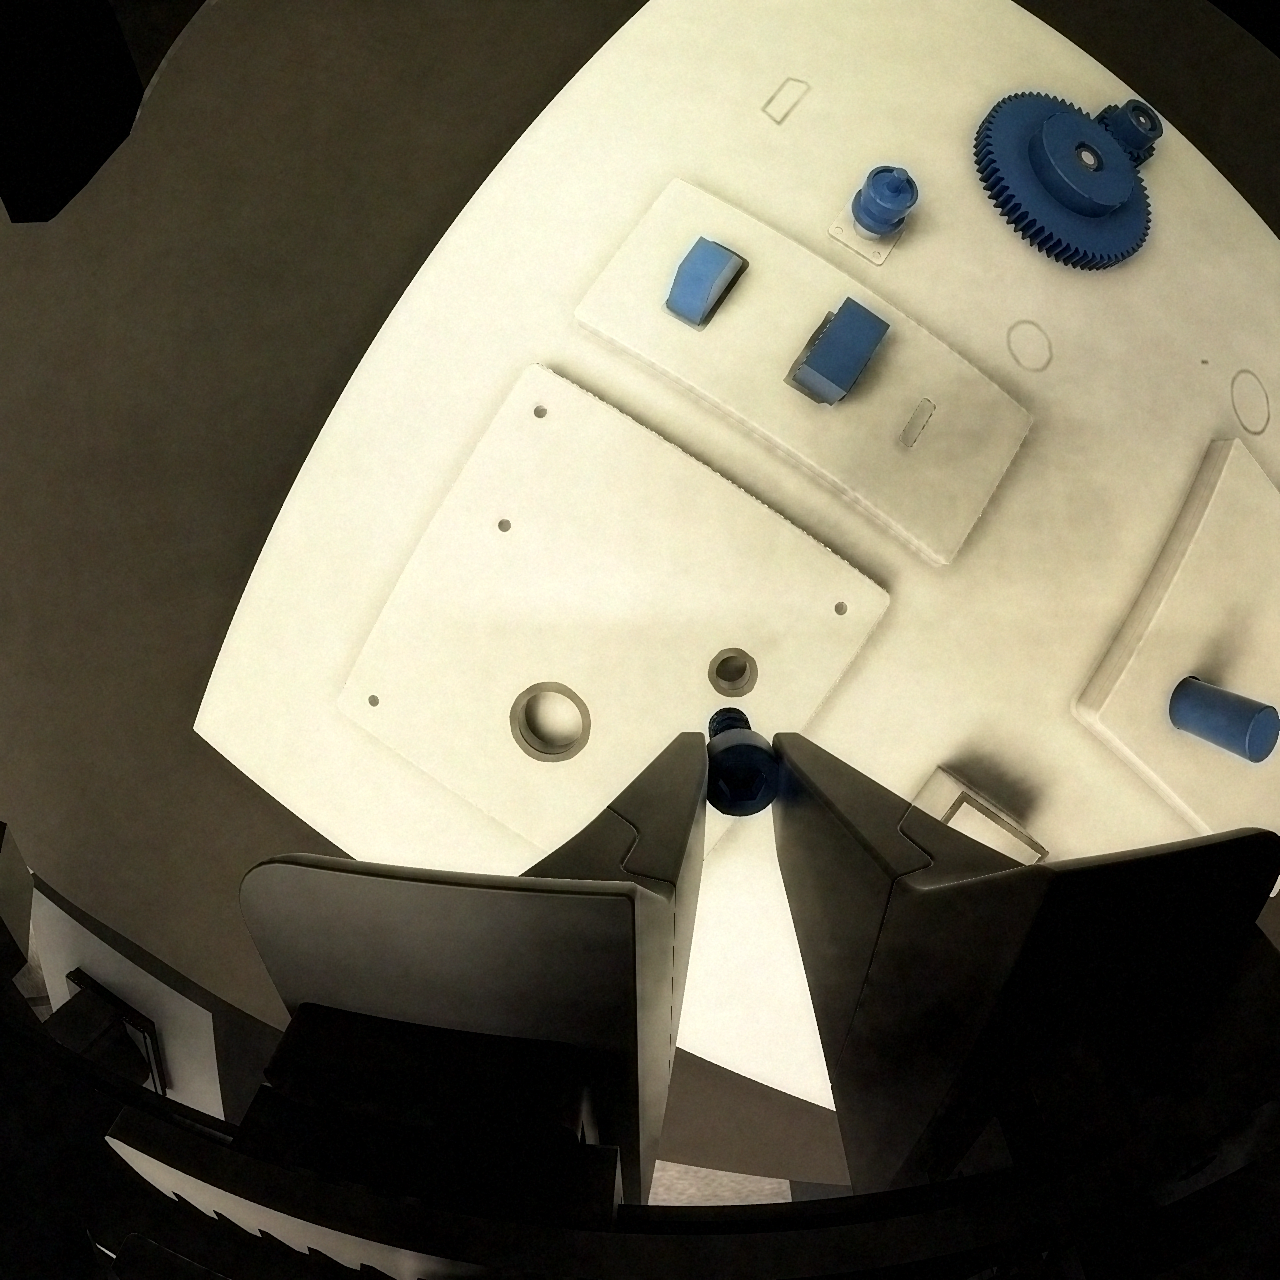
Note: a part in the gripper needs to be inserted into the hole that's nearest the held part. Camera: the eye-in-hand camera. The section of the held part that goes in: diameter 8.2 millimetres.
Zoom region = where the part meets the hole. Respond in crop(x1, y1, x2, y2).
crop(610, 590, 810, 790)
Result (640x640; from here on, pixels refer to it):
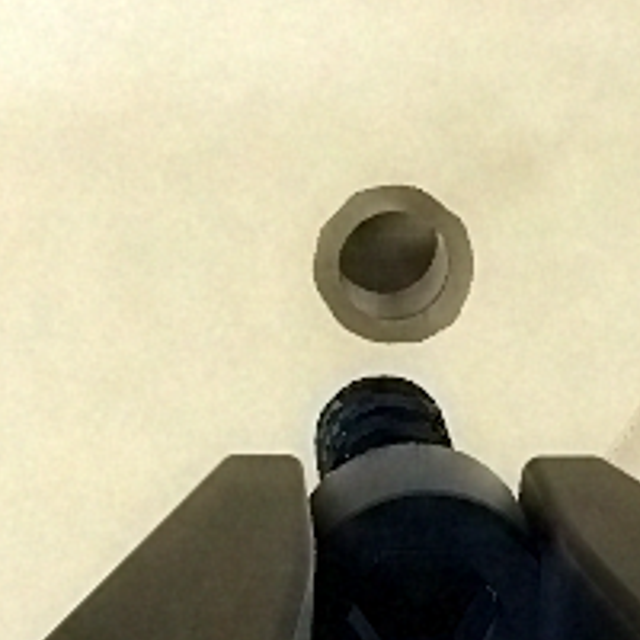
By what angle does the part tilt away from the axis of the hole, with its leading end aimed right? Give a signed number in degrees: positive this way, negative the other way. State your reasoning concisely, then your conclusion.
Leading end at (379, 435)
20 mm back along its center line: (408, 552)
If it were straight, that would be at (405, 542)
The difference has a component of 4.0 px right
At about 18.77 px/mm, that's 4.0 / 18.77 = 0.2 mm
Its rear end leans asin(0.2 / 20) = 1° that way, so its leading end points left
Final answer: -1
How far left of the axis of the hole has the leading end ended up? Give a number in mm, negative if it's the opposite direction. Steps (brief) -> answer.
Leading end at (379, 435), hole at (393, 266)
Gap along the axis ≈ 36.7 mm
Pushed straight in, it lands at (347, 302)
Its miss has a component of 45.8 px left
Scale that way ≈ 12.61 px/mm
Offset = 45.8 / 12.61 = 3.6 mm
Final answer: 3.6
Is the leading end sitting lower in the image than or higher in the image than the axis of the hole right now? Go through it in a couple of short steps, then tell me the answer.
Leading end at (379, 435), hole at (393, 266)
Gap along the axis ≈ 36.7 mm
Pushed straight in, it lands at (347, 302)
Its miss has a component of 37.0 px down in the image
Scale that way ≈ 12.38 px/mm
Offset = 37.0 / 12.38 = 3.0 mm
Final answer: lower
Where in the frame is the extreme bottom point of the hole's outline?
(392, 320)
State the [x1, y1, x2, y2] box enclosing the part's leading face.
[313, 372, 444, 496]
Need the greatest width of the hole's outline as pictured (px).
112 px
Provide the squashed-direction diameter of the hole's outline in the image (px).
108 px
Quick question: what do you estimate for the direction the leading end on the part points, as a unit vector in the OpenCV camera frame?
[0.05, -0.19, 0.98]
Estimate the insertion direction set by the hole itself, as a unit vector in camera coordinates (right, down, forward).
[0.06, -0.16, 0.99]
